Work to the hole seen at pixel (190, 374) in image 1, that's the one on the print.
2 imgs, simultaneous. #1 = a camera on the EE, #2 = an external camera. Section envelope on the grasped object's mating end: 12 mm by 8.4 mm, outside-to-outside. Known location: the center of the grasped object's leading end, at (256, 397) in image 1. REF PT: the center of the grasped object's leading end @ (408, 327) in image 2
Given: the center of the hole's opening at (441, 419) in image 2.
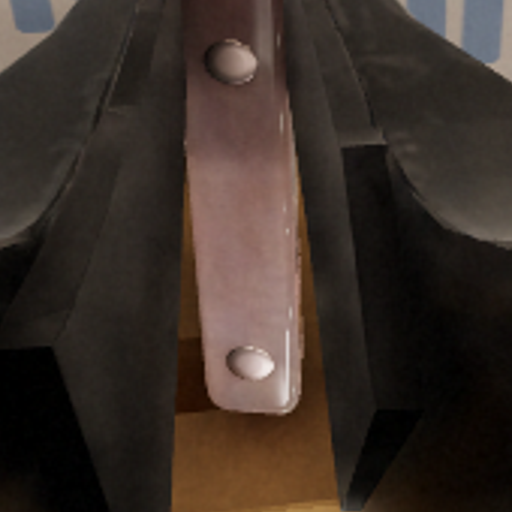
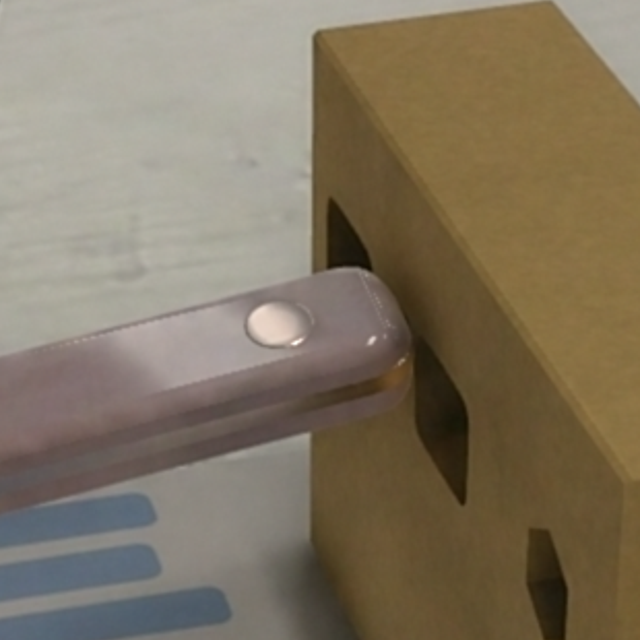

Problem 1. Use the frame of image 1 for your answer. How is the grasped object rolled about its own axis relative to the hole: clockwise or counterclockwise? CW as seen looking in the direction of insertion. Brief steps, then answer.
Across its leading end, its midline runs from (222, 394) to (292, 399)
Matched to the hole, that would run from (221, 400) to (292, 393)
So it's rolled about 11° clockwise
So: clockwise

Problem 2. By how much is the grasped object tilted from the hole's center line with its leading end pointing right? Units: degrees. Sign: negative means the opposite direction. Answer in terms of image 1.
-2

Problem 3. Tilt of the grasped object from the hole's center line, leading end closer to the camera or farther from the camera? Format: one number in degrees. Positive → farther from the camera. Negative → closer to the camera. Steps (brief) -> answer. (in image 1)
Leading end at (256, 397)
50 mm back along its center line: (237, 87)
If it were straight, that would be at (227, 137)
The difference has a component of 51.7 px farther from the camera
At about 7.03 px/mm, that's 51.7 / 7.03 = 7.4 mm
Its tail end leans asin(7.4 / 50) = 9° that way, so its leading end points closer to the camera
So: -9

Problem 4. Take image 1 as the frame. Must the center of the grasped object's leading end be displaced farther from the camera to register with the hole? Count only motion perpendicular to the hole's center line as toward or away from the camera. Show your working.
Image 1: leading end at (256, 397), hole at (190, 374)
Image 2: leading end at (408, 327), hole at (441, 419)
Let g be the gap along the axis, d the offset away from image 1's camera, and s the offset to the right in image 1
s ≈ 8.1 mm
In image 1 it looks -4.1 mm out along the axis: 0.53 g + 0.85 d - 0.03 s = -4.1
In image 2 it looks 1.6 mm out along the axis: 0.96 g + 0.14 d + 0.24 s = 1.6
Solving: g = 0.3 mm, d = -4.7 mm
So: yes
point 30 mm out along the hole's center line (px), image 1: (167, 231)
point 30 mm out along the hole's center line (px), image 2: (94, 472)
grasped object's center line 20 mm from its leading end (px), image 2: (182, 387)
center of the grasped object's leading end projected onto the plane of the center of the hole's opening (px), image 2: (411, 327)
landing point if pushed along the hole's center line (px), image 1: (257, 398)

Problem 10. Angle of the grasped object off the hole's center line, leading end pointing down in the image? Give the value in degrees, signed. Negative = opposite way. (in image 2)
-6

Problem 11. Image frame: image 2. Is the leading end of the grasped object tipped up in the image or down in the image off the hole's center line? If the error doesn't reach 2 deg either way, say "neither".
up
